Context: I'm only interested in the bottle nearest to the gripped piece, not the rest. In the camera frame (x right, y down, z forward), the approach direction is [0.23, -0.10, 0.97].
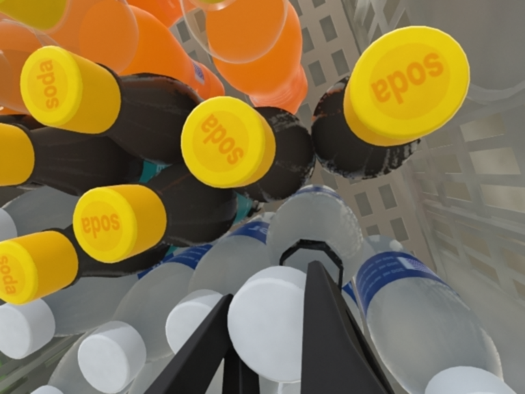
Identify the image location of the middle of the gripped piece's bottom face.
(284, 311)

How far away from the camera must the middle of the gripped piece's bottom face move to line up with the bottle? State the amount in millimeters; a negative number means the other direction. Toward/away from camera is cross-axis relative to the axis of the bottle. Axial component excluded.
-7

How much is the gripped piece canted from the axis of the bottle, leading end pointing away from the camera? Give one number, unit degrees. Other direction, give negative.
+2.7

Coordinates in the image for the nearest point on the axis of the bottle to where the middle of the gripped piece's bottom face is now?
(307, 296)

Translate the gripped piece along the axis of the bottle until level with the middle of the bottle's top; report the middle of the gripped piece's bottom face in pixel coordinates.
(290, 289)

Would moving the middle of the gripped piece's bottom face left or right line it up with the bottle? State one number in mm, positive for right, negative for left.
+6

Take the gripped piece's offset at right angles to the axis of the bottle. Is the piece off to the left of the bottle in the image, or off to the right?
It's off to the left.

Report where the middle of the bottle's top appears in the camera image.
(309, 276)

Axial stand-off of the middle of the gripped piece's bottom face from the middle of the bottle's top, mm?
15 mm

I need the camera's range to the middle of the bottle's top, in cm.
9.7 cm

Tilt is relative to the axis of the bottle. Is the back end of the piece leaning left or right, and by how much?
Left, 6.4°
